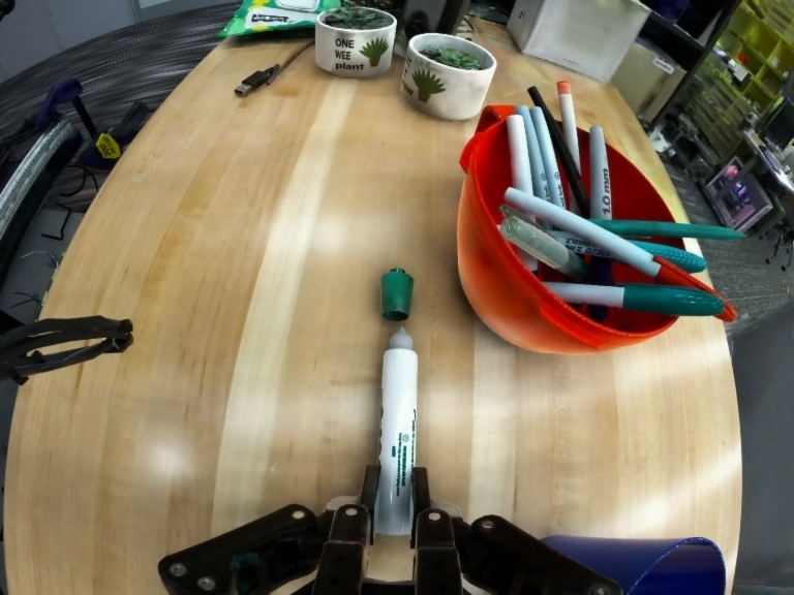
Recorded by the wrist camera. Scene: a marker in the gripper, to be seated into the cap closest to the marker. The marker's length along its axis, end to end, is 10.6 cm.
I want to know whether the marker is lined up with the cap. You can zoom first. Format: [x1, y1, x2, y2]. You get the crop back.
[340, 280, 470, 410]
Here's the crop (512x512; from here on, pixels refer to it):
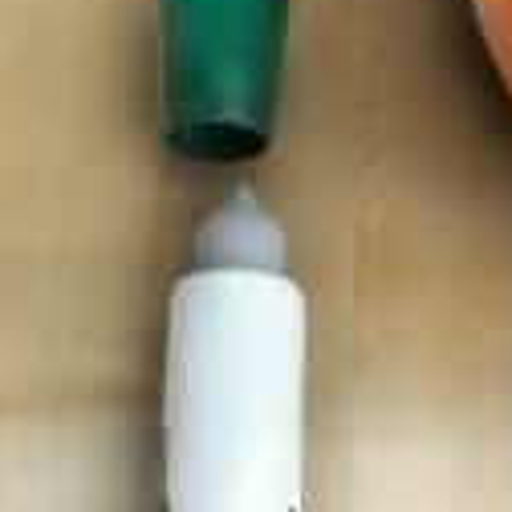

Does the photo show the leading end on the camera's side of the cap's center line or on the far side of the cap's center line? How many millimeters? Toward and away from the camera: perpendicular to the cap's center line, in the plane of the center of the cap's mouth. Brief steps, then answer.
Leading end at [241, 181], cap at [217, 142]
Gap along the axis ≈ 5.7 mm
Pushed straight in, it lands at [243, 142]
Its miss has a component of 0.4 px towards the camera
Scale that way ≈ 2.79 px/mm
Offset = 0.4 / 2.79 = 0.1 mm
Final answer: 0.1 mm to the camera's side

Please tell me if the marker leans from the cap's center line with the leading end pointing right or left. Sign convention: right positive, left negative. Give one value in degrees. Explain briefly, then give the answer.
Leading end at [241, 181]
30 mm back along its center line: [234, 399]
If it were straight, that would be at [233, 399]
The difference has a component of 0.3 px right
At about 7.83 px/mm, that's 0.3 / 7.83 = 0.0 mm
Its tail end leans asin(0.0 / 30) = 0° that way
Final answer: 0

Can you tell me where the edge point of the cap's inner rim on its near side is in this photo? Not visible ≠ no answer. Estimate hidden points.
[217, 122]

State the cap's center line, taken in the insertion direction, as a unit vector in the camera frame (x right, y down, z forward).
[0.04, -0.90, 0.43]

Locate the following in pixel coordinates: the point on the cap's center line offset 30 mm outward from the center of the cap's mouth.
[207, 356]

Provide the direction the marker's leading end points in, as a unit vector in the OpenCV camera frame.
[0.04, -0.90, 0.44]
